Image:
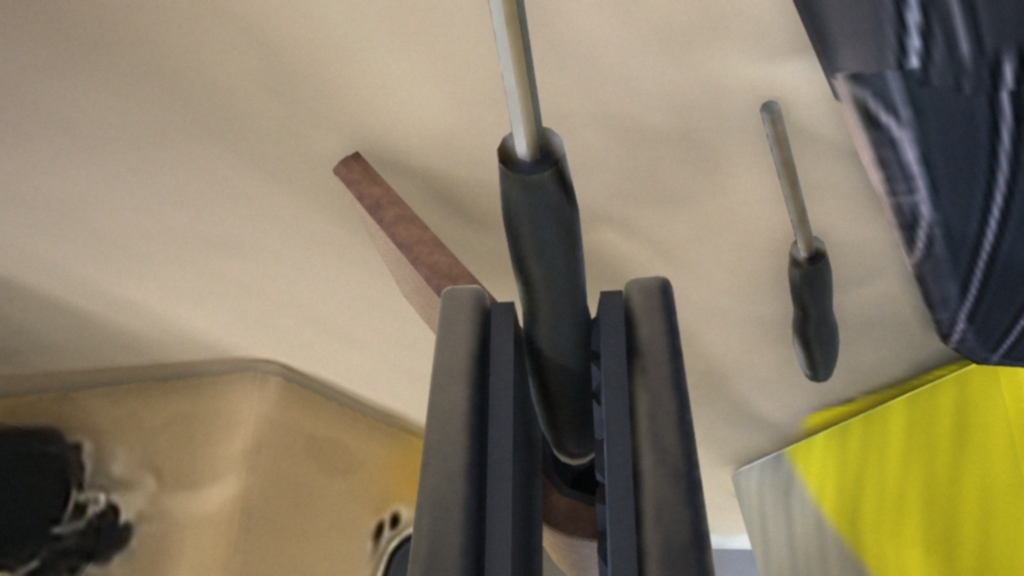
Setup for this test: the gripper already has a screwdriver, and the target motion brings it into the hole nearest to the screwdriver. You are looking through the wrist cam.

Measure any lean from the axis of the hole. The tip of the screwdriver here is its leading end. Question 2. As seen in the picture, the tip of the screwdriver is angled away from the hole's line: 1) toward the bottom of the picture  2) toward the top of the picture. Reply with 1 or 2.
1
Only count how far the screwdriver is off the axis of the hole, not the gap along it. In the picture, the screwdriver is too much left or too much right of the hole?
Too much left
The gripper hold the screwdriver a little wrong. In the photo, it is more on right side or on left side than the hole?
Left side
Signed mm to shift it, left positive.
-2.1 mm
